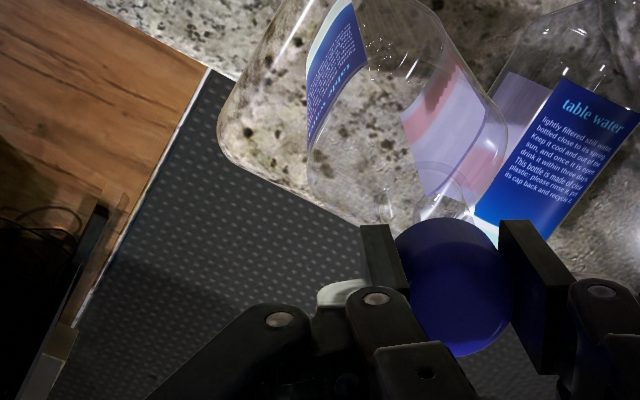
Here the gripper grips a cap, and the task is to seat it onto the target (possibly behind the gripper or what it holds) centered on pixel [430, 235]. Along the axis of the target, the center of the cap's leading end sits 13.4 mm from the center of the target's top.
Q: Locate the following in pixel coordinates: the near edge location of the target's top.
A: (419, 198)

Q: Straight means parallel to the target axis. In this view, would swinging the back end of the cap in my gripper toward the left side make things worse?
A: No

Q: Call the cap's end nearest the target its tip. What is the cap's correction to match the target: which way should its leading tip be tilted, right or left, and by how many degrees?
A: Right, 4 degrees

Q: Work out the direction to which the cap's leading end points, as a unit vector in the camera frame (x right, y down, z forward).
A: [-0.02, -0.32, 0.95]

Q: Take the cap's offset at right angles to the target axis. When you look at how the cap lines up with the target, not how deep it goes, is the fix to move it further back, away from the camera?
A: No

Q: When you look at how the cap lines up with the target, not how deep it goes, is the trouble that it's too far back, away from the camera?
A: Yes

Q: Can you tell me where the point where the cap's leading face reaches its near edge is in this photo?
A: (423, 220)

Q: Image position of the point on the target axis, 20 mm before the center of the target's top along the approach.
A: (443, 280)

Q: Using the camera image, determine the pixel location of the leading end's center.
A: (439, 272)

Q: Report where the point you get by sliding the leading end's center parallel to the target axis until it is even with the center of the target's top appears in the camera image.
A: (431, 242)

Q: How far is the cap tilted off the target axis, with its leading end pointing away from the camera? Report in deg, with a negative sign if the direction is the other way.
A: 12

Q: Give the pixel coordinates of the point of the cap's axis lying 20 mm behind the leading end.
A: (456, 308)
